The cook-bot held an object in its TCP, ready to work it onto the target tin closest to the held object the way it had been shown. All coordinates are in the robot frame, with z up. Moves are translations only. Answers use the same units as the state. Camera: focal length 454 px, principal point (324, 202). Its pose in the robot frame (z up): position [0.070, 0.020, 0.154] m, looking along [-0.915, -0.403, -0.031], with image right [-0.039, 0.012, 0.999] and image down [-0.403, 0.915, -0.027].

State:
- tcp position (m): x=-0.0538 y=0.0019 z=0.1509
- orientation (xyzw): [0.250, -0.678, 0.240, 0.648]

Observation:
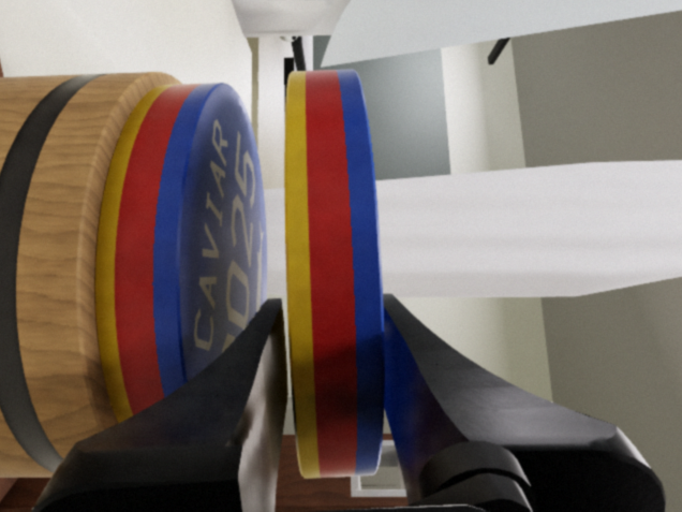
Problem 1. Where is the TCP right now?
x=-0.0538 y=0.0019 z=0.1509
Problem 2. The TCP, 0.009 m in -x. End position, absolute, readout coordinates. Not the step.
x=-0.0628 y=0.0019 z=0.1509
